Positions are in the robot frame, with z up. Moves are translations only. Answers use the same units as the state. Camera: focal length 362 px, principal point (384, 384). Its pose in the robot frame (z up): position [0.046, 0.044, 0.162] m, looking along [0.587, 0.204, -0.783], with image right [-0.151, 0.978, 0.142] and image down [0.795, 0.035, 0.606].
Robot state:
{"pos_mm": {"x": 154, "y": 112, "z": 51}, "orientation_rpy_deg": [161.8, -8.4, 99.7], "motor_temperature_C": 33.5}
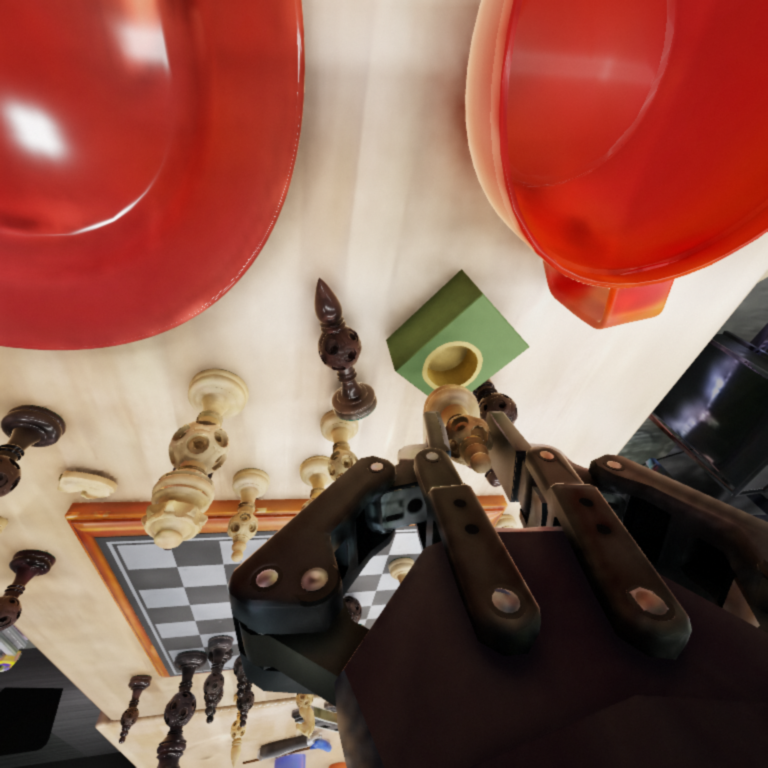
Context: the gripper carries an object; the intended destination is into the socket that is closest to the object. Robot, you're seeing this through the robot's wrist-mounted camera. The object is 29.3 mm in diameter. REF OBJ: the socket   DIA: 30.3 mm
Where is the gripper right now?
{"x": 154, "y": 112, "z": 51}
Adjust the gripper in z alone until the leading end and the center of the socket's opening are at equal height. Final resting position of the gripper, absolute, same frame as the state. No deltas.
{"x": 154, "y": 112, "z": 22}
